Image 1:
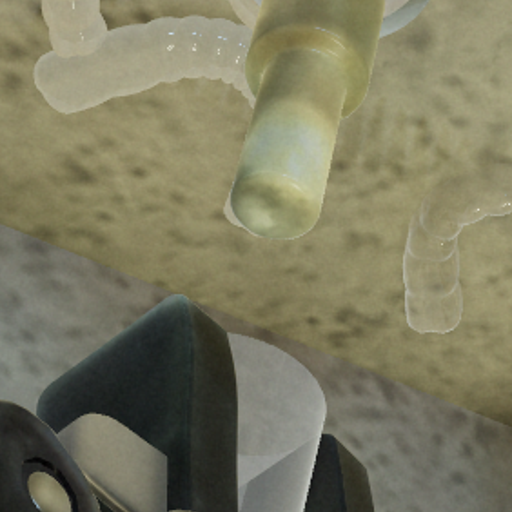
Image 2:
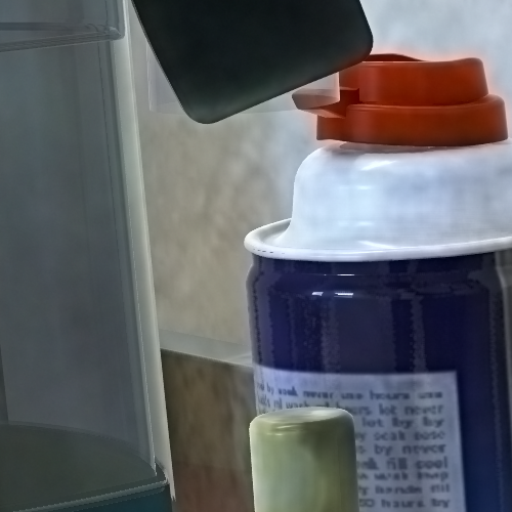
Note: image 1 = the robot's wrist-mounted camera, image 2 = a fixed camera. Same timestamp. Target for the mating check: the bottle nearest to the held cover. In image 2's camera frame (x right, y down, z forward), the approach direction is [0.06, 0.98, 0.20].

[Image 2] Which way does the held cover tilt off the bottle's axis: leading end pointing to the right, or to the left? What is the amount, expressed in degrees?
Left, 1°
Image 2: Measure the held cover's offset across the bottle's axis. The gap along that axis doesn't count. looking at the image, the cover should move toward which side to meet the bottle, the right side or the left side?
the right side
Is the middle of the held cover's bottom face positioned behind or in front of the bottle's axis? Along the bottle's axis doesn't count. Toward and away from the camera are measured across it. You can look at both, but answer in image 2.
In front
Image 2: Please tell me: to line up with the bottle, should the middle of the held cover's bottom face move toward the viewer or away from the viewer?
Away
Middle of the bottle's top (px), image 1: (273, 210)
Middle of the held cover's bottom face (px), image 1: (233, 396)
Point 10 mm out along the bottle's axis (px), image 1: (260, 263)
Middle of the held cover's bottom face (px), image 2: (245, 104)
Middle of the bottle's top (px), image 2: (301, 414)
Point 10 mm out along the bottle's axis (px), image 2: (294, 328)
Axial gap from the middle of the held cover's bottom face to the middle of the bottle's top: 35.8 mm
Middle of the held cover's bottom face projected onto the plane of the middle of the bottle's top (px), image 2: (270, 421)
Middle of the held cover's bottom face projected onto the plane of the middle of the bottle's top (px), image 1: (282, 187)
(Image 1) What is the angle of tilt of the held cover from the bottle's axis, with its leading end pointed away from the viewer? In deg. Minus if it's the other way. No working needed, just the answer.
0
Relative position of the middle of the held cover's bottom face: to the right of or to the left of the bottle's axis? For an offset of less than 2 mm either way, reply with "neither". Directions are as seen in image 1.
neither
